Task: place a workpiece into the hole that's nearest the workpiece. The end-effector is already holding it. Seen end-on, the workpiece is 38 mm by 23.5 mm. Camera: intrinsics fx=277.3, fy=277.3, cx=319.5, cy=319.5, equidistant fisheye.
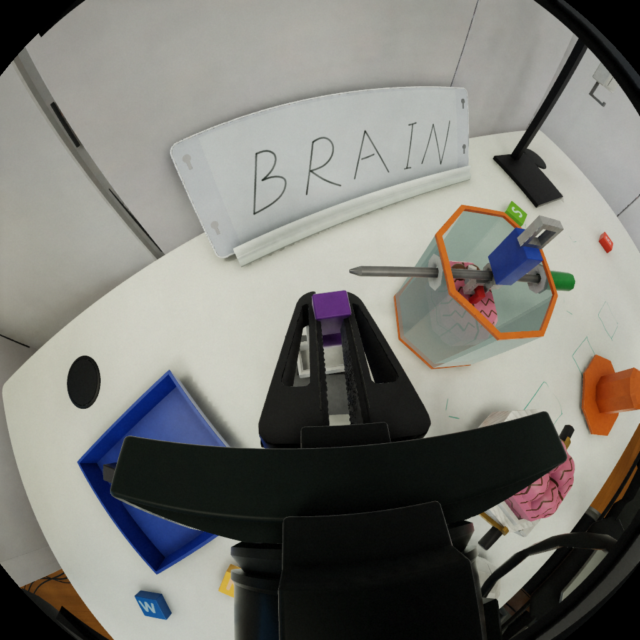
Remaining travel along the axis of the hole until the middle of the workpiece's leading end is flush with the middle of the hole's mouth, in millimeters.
Unclear from nearly end-on: about 0 to 10 mm. A side view would help.
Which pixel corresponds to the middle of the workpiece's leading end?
[323, 359]
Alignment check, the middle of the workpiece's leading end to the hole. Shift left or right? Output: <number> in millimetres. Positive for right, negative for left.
0.2
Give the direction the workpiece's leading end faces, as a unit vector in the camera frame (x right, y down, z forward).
[-0.02, 0.34, 0.94]
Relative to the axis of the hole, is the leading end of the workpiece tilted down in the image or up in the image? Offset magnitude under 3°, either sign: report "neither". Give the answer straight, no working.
neither
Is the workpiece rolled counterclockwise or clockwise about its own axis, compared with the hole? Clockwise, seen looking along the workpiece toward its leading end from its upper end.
Counterclockwise
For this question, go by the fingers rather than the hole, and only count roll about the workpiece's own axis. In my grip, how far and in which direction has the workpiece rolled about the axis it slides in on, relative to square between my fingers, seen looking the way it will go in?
7° counterclockwise
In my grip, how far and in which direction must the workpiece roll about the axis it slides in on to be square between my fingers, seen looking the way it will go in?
7° clockwise
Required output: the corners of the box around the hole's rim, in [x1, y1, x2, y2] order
[296, 341, 349, 375]
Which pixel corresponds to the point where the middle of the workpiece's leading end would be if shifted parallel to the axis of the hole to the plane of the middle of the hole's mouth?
[322, 361]
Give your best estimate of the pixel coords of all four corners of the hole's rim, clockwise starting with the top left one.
[296, 342], [348, 341], [349, 374], [296, 375]
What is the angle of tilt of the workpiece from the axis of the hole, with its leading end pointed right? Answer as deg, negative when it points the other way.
0
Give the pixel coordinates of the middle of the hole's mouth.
[323, 358]
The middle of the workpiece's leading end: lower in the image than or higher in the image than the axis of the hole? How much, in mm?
Lower, 2.2 mm
